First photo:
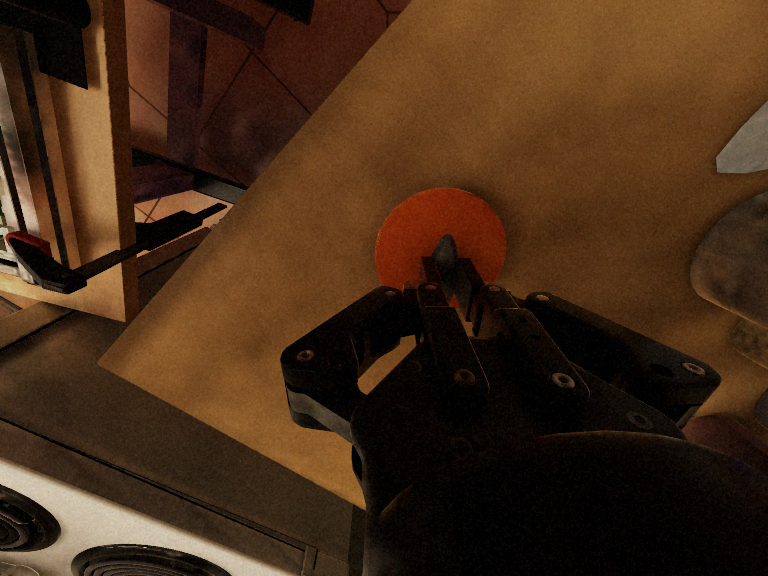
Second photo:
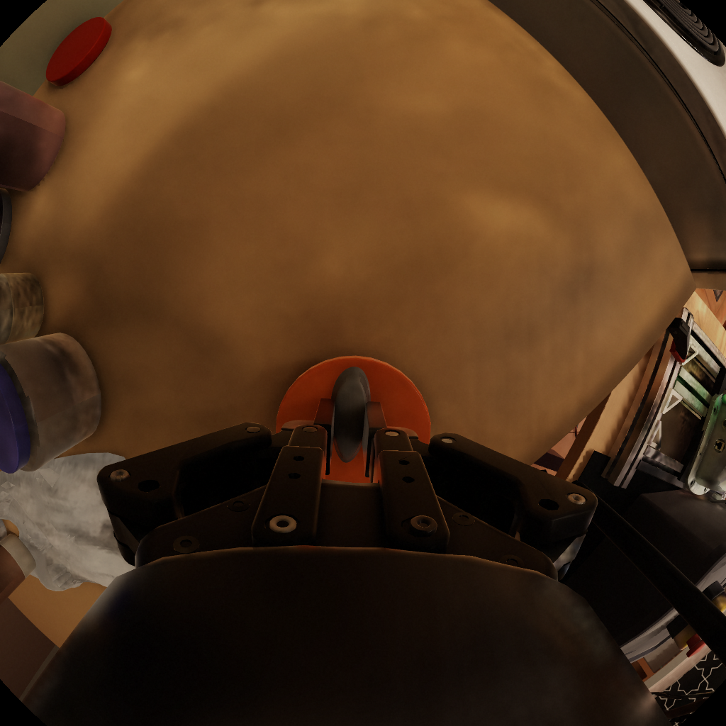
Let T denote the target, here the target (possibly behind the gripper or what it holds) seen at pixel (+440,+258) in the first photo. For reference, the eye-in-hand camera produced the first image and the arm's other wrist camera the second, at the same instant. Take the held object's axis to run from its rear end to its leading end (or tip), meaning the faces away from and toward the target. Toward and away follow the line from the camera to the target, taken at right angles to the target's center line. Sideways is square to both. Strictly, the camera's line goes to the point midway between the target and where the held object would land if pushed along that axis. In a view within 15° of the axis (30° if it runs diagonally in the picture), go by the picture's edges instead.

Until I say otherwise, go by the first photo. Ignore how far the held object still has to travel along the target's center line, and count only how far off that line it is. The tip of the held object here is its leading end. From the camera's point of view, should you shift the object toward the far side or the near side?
The near side
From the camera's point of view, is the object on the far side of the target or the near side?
The far side
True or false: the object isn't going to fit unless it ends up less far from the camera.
True
